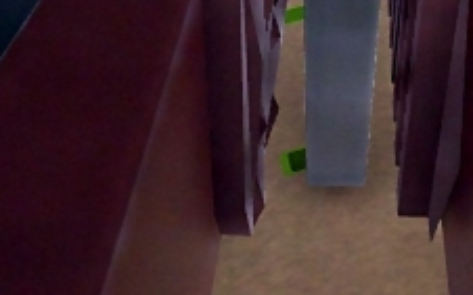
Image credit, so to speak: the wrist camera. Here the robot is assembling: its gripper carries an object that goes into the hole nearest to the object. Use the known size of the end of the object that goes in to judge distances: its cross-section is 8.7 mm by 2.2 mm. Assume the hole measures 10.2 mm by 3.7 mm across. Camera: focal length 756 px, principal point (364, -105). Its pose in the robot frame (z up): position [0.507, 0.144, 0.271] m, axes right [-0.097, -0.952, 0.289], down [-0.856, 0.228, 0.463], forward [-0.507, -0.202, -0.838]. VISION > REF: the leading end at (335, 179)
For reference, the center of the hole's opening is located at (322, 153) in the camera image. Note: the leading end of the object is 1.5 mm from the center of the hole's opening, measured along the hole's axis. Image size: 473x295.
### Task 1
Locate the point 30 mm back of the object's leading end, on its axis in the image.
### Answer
(343, 17)
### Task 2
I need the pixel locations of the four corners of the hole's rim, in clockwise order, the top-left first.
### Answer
(286, 153), (351, 134), (358, 152), (291, 172)
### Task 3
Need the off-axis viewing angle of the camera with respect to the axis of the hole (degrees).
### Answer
41°
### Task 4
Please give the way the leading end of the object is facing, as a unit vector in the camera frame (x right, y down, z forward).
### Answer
[-0.05, 0.85, 0.52]
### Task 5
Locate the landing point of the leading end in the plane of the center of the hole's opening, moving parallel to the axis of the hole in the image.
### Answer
(337, 186)
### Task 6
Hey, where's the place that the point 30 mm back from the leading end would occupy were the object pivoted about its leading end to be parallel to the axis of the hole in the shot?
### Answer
(307, 15)
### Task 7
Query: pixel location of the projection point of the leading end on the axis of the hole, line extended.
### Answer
(320, 146)
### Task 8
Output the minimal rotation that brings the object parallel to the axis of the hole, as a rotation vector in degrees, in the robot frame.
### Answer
[0, 3, 8]
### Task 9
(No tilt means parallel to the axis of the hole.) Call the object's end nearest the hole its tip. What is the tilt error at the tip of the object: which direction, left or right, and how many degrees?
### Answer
Left, 8°
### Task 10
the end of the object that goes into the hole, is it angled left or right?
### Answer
left
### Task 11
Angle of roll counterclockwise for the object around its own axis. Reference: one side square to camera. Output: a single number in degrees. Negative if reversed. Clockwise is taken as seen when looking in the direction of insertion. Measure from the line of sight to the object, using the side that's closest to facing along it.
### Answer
2
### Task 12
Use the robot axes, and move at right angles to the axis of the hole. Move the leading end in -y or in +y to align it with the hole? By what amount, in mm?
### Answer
+y, 0.6 mm
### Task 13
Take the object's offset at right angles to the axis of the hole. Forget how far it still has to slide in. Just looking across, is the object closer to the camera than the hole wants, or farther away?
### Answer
closer
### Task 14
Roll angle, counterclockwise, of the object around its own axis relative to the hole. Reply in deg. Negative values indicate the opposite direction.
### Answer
-15
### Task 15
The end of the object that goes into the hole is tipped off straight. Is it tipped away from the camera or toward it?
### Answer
away
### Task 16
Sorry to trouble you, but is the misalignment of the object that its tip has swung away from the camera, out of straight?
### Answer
Yes
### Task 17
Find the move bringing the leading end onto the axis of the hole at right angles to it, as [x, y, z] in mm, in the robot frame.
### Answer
[0.0, 0.6, -6.6]
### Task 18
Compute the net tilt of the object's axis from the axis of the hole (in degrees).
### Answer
8°
